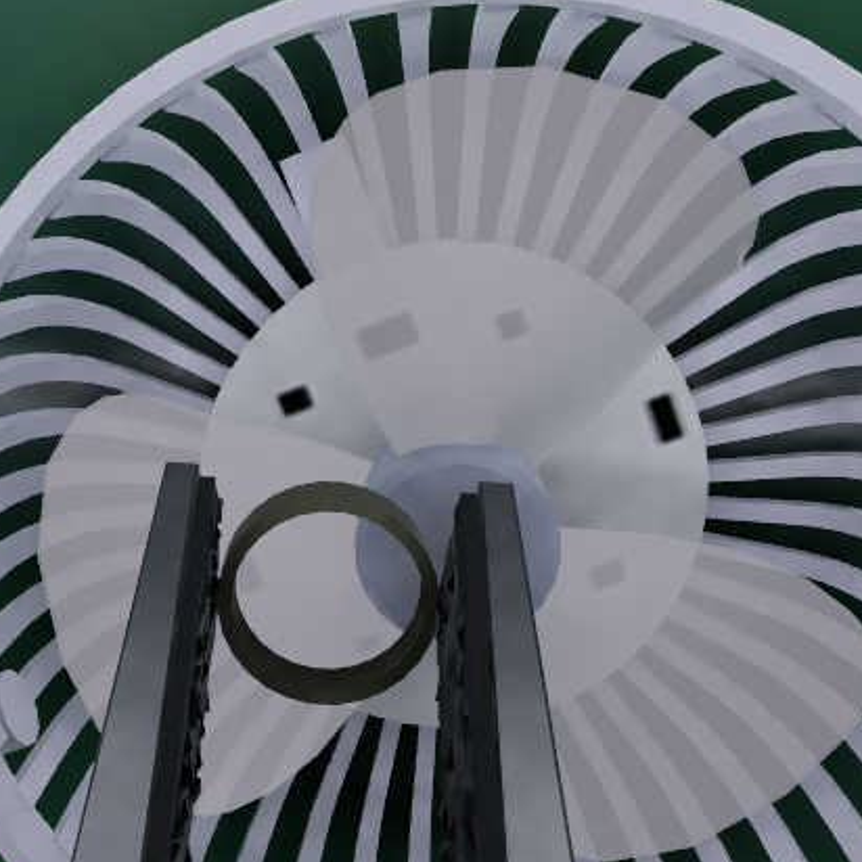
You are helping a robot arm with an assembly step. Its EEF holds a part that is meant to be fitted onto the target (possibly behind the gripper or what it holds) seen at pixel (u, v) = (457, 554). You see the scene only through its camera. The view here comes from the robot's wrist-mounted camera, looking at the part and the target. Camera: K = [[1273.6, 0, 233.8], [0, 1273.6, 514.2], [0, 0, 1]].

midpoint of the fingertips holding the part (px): (332,542)
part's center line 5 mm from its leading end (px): (327,597)
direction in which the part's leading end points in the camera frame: [0.07, -0.30, 0.95]
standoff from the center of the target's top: 21 mm
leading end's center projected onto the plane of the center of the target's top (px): (336,538)
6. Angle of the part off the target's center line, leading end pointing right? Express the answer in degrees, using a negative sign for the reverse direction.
-4
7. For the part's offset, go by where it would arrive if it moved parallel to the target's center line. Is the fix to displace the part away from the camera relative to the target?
Yes
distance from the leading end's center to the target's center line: 18 mm
